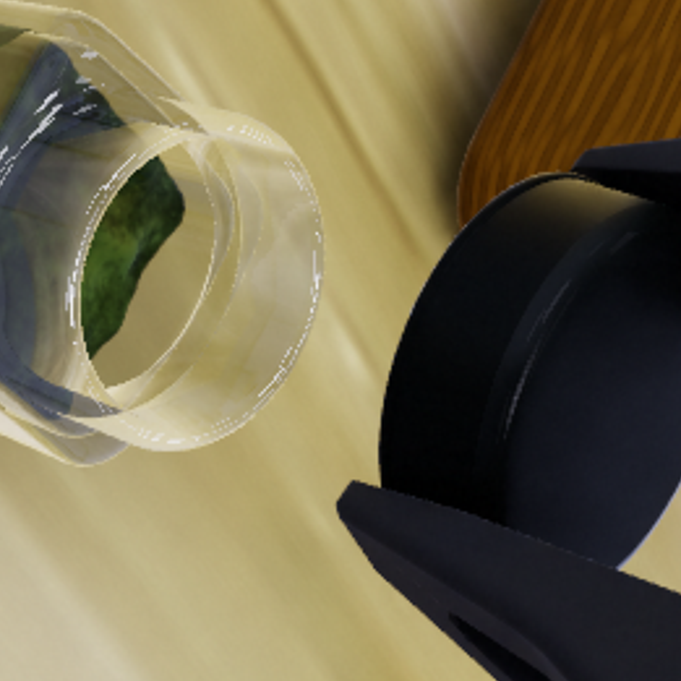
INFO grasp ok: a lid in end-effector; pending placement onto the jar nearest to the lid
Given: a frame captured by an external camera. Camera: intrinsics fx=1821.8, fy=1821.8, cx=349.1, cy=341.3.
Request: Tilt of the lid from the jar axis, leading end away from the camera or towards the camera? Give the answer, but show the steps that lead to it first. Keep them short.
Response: If it were straight, the lid would be seen about 52° from end-on
It's seen about 59° from end-on
Its rear end leans 59 - 52 = 7° away from the camera, so its leading end points towards the camera
Final answer: towards
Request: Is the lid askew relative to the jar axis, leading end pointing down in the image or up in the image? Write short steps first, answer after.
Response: Leading end at (511, 373)
10 mm back along its center line: (590, 403)
If it were straight, that would be at (587, 394)
The difference has a component of 7.1 px down in the image
At about 9.87 px/mm, that's 7.1 / 9.87 = 0.7 mm
Its rear end leans asin(0.7 / 10) = 4° that way, so its leading end points up in the image
Final answer: up
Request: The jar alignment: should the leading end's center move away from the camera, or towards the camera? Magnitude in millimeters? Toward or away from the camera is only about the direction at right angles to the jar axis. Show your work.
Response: Leading end at (511, 373), jar at (206, 283)
Gap along the axis ≈ 28.5 mm
Pushed straight on, it lands at (322, 318)
Its miss has a component of 121.2 px away from the camera
Scale that way ≈ 6.42 px/mm
Offset = 121.2 / 6.42 = 18.9 mm
Final answer: towards, 18.9 mm
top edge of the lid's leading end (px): (582, 176)
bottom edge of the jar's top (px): (158, 451)
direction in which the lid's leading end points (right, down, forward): [-0.75, -0.30, 0.59]
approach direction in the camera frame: [-0.70, -0.21, 0.68]
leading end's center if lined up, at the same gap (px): (397, 338)
